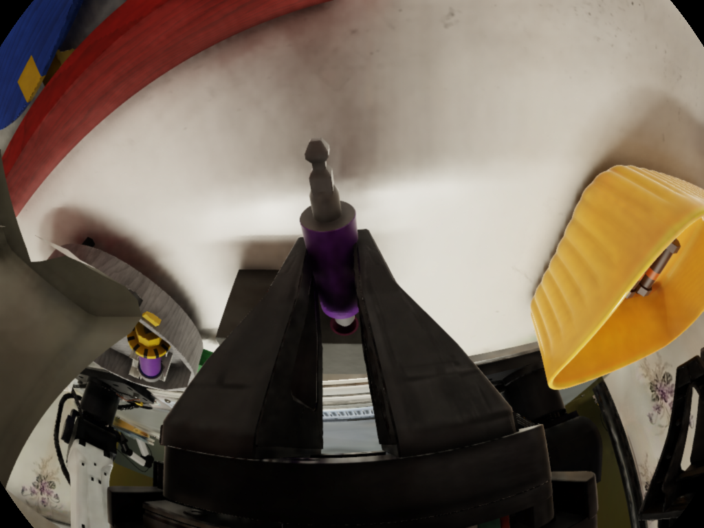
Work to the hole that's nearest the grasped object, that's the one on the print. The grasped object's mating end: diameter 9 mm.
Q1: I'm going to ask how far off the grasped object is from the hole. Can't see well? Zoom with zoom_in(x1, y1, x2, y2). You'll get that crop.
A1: zoom_in(280, 270, 380, 370)
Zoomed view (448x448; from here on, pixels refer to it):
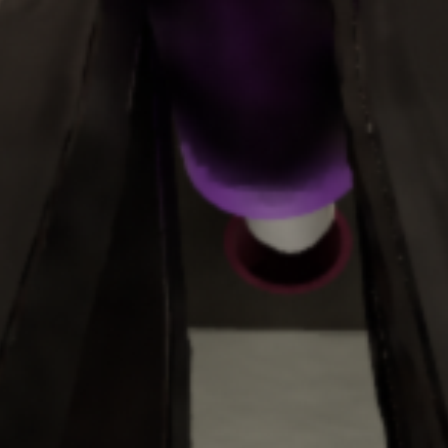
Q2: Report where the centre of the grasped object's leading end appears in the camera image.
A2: (293, 228)
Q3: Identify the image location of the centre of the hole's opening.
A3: (288, 240)
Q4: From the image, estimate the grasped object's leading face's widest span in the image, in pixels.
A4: 73 px
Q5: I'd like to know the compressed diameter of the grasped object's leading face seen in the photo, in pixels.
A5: 59 px
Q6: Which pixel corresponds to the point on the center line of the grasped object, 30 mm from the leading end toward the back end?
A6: (257, 25)
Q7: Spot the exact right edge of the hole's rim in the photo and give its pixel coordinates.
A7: (342, 241)
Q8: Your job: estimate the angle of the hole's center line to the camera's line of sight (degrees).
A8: 35°
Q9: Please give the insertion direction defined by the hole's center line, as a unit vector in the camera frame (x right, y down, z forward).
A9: [-0.03, 0.74, 0.68]
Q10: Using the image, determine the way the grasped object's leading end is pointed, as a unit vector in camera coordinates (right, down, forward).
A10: [0.08, 0.72, 0.69]
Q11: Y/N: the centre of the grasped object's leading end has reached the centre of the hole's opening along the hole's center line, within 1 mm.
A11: no
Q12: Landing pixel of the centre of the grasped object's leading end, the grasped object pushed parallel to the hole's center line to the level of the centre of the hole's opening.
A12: (292, 261)
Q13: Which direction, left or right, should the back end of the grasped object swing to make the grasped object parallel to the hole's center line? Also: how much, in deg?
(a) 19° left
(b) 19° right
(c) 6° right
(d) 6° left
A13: c
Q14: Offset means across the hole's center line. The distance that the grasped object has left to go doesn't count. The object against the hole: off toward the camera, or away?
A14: toward the camera
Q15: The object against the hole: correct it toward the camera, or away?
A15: away
